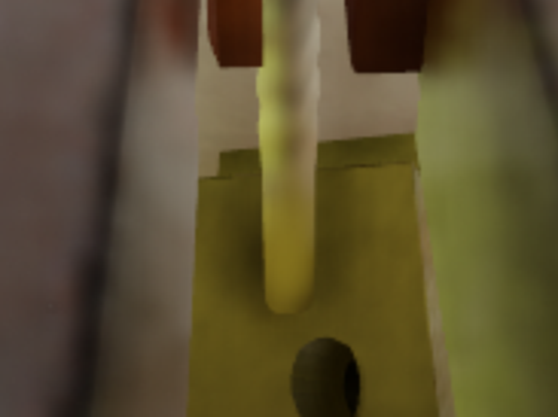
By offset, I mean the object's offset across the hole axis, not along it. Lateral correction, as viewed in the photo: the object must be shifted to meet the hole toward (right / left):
Right
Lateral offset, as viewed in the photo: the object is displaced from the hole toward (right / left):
Left
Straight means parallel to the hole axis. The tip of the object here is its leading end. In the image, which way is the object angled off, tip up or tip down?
Tip down
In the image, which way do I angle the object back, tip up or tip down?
Tip up
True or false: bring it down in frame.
True
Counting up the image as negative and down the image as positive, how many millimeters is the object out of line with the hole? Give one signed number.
-7.5 mm
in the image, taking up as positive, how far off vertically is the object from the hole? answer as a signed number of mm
+7.5 mm
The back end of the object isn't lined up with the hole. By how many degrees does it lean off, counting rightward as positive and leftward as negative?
+10.1°
